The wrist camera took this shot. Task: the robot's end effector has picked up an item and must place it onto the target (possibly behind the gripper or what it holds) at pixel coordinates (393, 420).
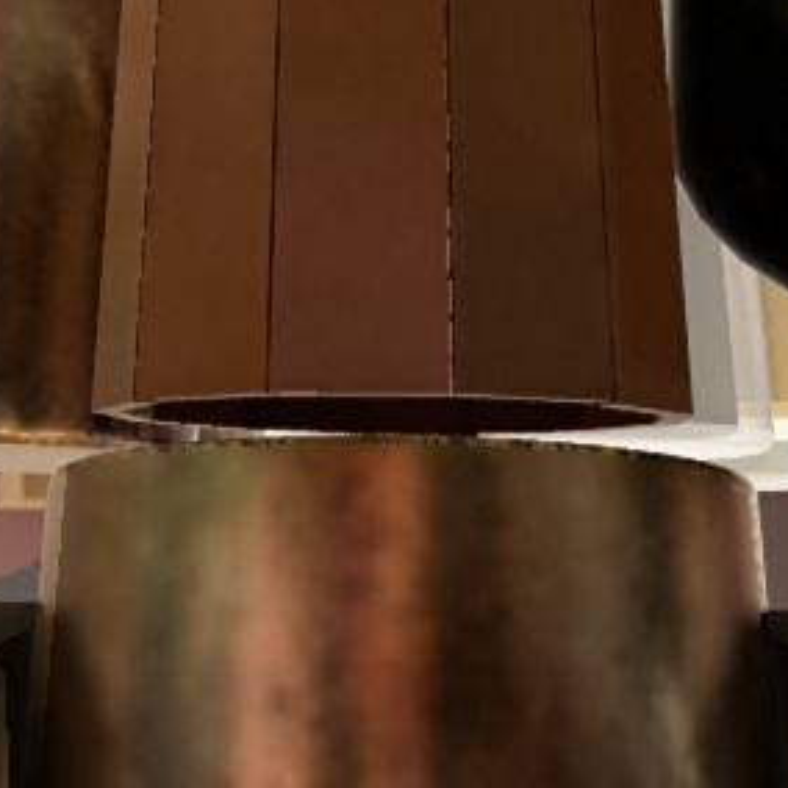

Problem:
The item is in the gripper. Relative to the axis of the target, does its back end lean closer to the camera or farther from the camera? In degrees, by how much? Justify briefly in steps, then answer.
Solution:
If it were straight, the item would be seen about 89° from end-on
It's seen about 83° from end-on
Its back end leans 89 - 83 = 6° closer to the camera, so its leading end points farther from the camera
Final answer: Closer, 6°
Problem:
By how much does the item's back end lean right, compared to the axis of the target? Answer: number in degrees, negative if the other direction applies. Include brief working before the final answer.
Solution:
Leading end at [399, 487]
10 mm back along its center line: [400, 682]
If it were straight, that would be at [401, 682]
The difference has a component of 1.1 px left
At about 18.21 px/mm, that's 1.1 / 18.21 = 0.1 mm
Its back end leans asin(0.1 / 10) = 1° that way, so its leading end points right
Final answer: -1
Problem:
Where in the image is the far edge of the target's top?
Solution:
[393, 437]
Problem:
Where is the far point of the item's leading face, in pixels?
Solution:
[399, 523]
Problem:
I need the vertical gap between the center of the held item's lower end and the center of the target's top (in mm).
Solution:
3.5 mm
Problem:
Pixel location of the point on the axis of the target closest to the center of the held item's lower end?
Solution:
[393, 486]
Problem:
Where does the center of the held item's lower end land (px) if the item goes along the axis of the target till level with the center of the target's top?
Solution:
[398, 422]
